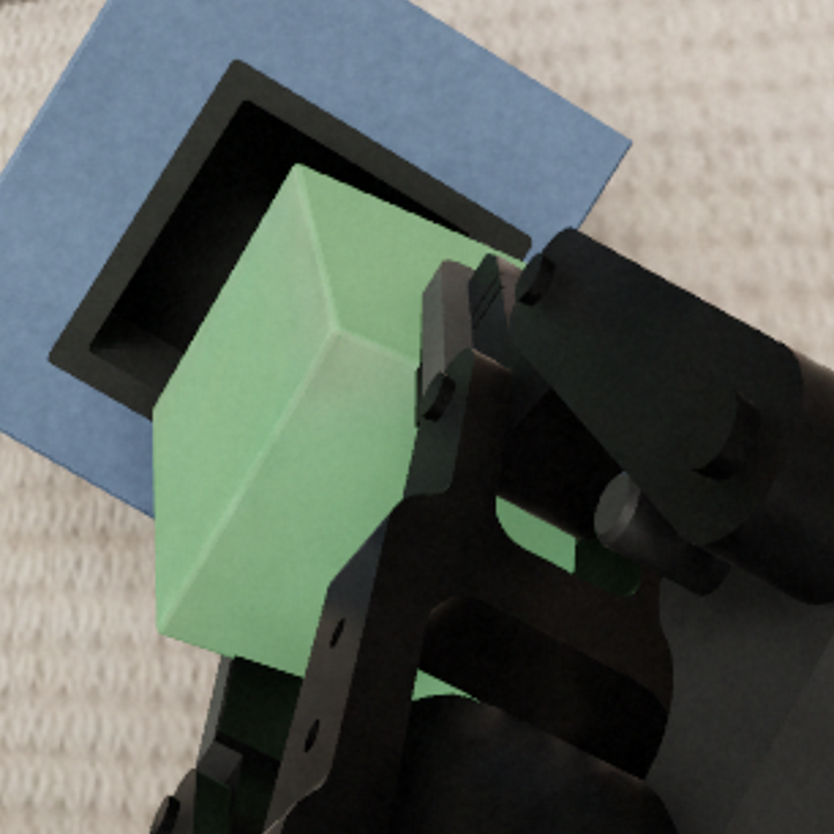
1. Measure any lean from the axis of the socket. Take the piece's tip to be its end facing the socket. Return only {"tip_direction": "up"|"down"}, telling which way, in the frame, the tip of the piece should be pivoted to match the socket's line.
{"tip_direction": "down"}

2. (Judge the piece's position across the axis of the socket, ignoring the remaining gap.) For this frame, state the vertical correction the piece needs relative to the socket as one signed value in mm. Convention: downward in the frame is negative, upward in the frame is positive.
+5 mm

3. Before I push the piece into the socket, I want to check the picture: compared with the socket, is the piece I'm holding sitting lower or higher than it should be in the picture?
lower

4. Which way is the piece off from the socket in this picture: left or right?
right

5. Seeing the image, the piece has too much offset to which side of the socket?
The right

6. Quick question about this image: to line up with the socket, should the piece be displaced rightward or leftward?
It should be displaced leftward.

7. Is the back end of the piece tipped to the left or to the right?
right

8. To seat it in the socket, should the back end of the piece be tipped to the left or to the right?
left

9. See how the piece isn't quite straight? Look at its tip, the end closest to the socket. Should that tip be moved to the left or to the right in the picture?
Right

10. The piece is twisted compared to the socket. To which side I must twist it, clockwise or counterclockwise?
Clockwise
